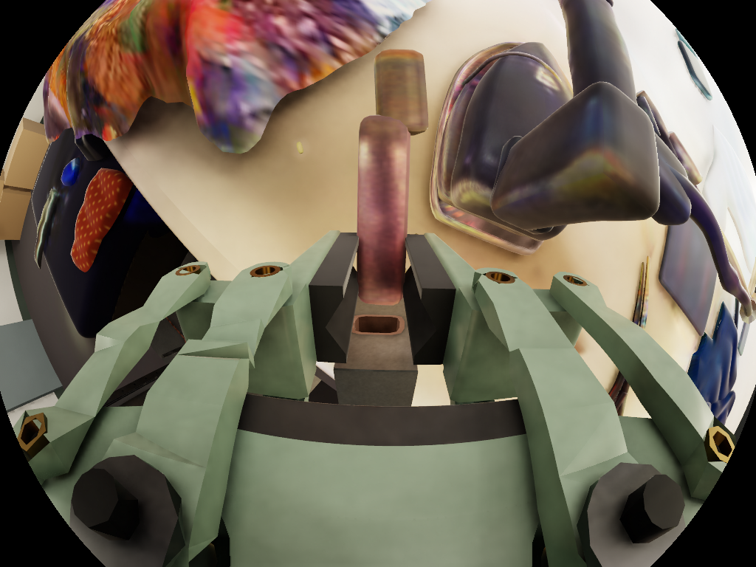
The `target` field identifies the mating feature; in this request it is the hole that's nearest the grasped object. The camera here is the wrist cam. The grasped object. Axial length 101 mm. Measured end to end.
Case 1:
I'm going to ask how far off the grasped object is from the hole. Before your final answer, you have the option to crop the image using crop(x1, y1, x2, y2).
crop(240, 120, 580, 460)
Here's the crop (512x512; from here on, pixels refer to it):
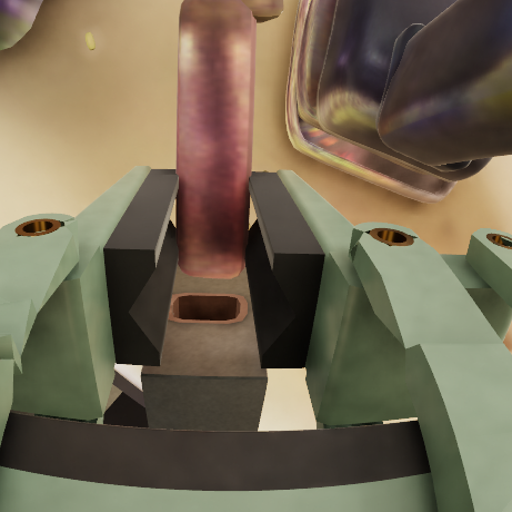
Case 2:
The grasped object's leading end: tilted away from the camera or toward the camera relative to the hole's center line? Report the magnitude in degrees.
toward, 14°
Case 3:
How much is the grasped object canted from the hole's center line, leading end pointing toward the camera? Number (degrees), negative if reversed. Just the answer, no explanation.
14
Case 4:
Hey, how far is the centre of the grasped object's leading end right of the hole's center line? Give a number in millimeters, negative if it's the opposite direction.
1.7
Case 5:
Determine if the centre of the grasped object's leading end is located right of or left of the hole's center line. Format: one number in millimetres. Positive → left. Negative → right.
-1.7
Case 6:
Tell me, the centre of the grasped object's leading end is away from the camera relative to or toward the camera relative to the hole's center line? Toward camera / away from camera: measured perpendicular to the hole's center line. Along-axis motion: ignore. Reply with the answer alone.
toward
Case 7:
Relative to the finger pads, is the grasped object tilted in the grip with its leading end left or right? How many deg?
right, 1°
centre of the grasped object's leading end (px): x=213, y=276
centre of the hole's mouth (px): x=206, y=307
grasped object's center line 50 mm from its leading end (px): x=216, y=80
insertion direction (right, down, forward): [-0.02, 0.84, 0.54]
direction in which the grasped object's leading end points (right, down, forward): [-0.01, 0.95, 0.32]
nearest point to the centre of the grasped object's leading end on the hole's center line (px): x=207, y=256
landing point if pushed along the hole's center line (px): x=211, y=328
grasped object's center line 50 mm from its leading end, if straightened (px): x=218, y=83
